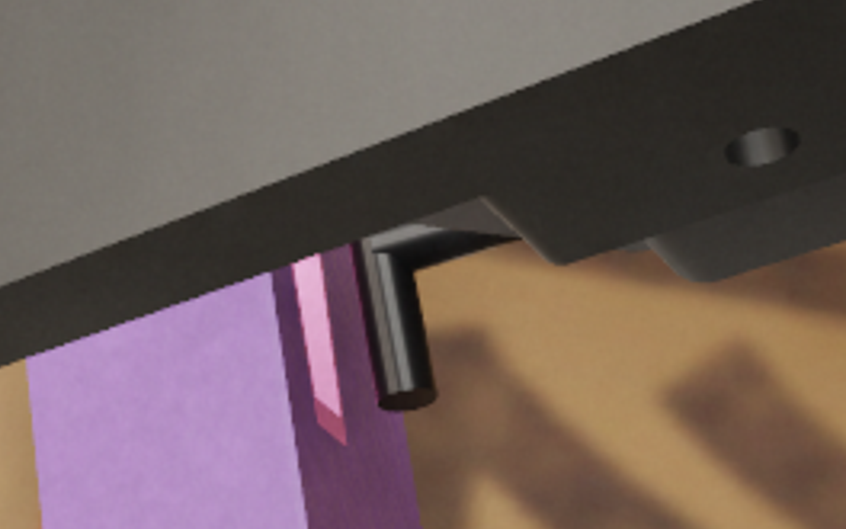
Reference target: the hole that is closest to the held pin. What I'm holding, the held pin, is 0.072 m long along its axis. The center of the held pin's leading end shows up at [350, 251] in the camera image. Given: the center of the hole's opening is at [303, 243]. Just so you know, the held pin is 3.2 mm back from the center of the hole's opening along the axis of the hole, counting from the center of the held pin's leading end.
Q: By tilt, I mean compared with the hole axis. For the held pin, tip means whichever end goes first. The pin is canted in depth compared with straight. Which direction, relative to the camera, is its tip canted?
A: Toward the camera
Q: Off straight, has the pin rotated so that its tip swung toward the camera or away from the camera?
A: Toward the camera
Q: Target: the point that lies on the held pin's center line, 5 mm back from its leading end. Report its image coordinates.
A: [409, 235]
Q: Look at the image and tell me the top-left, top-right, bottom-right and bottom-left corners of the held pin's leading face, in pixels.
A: [315, 94], [331, 115], [385, 416], [370, 399]
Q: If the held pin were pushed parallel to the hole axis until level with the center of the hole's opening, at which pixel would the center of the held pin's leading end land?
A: [313, 262]
